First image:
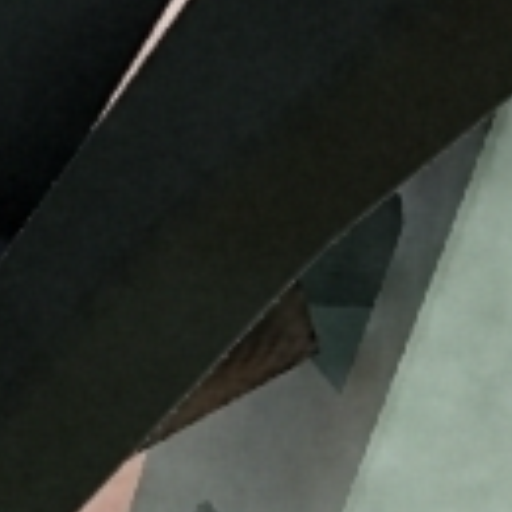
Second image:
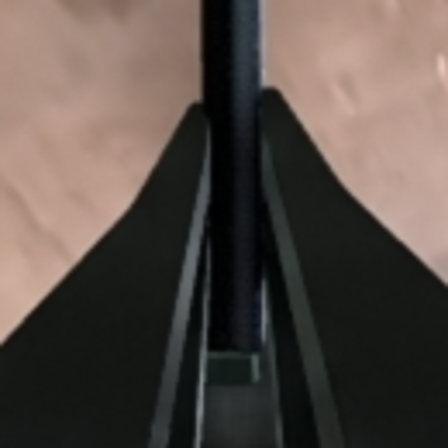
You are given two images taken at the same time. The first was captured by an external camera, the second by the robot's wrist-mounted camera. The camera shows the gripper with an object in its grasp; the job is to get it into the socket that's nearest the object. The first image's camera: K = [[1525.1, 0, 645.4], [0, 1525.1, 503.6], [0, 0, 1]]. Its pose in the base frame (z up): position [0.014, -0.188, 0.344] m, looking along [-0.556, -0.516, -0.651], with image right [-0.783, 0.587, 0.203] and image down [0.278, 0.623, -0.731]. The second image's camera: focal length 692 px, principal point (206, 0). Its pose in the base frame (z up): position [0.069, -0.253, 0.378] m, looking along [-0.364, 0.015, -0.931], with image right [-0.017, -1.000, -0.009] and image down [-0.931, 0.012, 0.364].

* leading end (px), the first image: (263, 240)
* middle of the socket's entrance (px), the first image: (332, 258)
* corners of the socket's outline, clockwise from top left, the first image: (323, 118), (411, 205), (340, 396), (262, 304)
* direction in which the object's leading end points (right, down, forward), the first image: [0.81, -0.50, 0.31]
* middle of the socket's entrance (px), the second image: (226, 345)
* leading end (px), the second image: (235, 333)
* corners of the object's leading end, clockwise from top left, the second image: (212, 314), (266, 317), (261, 354), (202, 350)
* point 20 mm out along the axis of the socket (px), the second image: (226, 277)
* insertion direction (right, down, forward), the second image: [0.02, 0.80, 0.60]
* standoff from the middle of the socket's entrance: 3.9 mm
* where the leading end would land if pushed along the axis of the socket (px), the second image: (235, 345)
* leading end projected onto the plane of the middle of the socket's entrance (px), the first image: (320, 243)
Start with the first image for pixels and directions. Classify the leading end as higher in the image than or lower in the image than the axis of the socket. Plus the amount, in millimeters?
0.8 mm higher
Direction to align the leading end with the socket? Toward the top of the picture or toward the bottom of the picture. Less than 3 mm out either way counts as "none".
none
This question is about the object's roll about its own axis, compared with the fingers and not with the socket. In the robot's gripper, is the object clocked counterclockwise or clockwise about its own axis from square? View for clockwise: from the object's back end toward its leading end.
clockwise
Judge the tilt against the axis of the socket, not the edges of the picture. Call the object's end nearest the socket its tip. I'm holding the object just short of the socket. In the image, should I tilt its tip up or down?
Down
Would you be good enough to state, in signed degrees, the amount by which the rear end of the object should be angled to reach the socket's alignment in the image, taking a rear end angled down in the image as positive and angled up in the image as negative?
-30°
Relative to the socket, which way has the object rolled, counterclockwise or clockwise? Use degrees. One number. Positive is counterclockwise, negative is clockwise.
-9
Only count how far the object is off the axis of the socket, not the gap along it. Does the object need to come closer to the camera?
Yes.
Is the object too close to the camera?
No.
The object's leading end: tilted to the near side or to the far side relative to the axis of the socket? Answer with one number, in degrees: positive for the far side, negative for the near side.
-19
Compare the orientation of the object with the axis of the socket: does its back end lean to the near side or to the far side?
far side
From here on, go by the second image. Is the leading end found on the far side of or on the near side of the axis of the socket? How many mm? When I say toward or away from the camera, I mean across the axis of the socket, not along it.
0.0 mm
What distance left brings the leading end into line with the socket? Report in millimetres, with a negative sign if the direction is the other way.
+1.5
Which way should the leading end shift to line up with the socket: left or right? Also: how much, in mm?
1.5 mm left
